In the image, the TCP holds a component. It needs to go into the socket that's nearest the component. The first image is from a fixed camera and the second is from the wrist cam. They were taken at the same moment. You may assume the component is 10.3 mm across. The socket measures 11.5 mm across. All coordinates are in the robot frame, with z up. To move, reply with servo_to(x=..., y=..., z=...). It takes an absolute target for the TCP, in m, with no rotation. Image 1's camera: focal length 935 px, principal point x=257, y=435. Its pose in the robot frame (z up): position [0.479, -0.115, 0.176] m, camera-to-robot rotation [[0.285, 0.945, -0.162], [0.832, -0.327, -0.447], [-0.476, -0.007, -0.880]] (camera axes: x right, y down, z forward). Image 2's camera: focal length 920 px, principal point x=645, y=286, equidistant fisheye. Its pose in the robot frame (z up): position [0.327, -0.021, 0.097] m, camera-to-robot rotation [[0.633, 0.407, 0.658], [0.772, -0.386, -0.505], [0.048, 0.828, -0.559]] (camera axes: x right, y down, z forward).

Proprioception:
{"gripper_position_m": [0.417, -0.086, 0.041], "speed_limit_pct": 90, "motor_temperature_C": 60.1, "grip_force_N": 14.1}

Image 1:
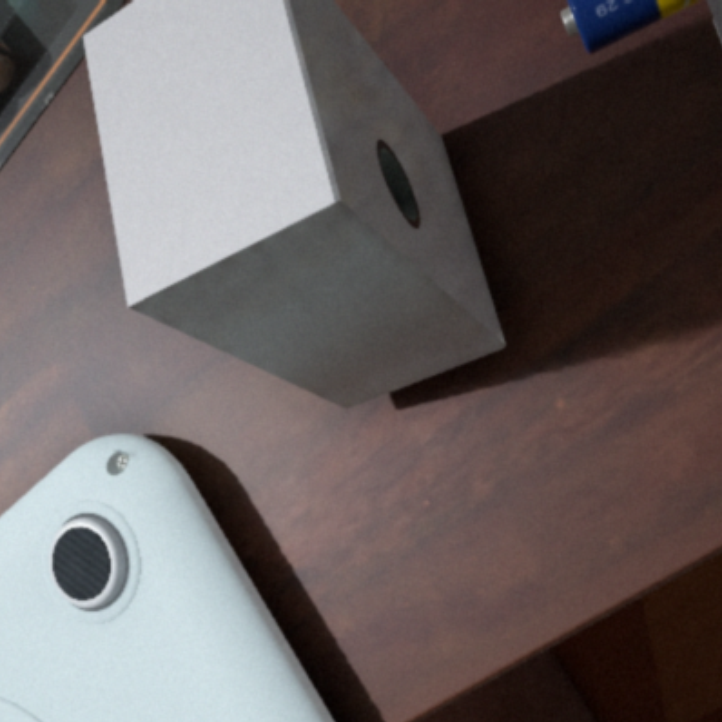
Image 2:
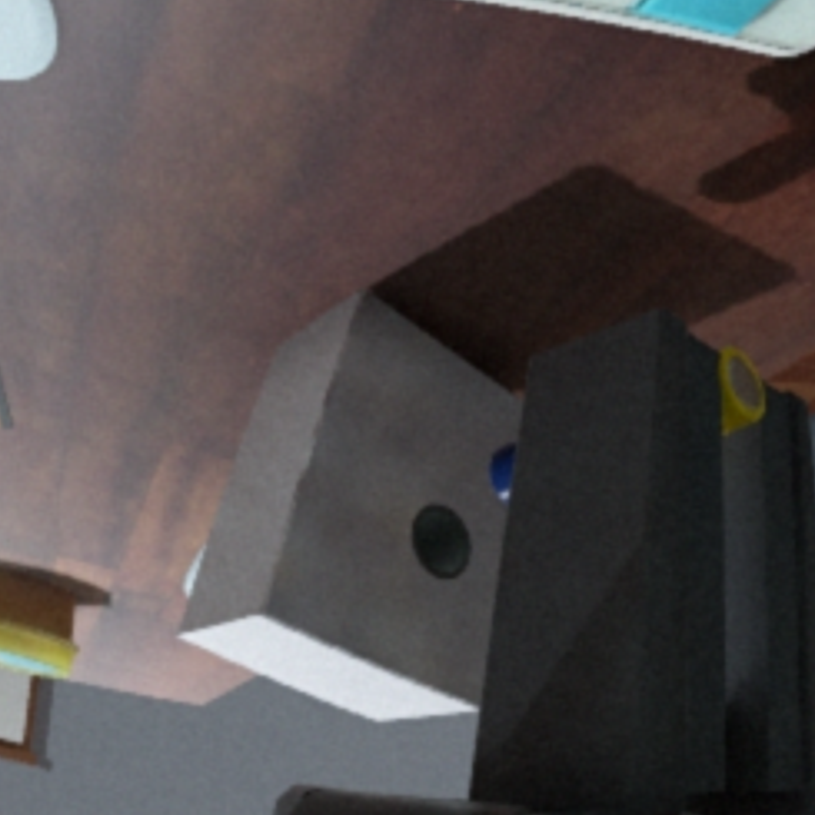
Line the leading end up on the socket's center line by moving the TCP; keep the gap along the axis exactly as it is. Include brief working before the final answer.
Now at [0.417, -0.086, 0.041]
Move by [0.010, 0.000, 0.001]
x: 0.417 + 0.010 = 0.427
y: -0.086 + 0.000 = -0.086
z: 0.041 + 0.001 = 0.042
Answer: servo_to(x=0.427, y=-0.086, z=0.042)

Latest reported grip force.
14.1 N
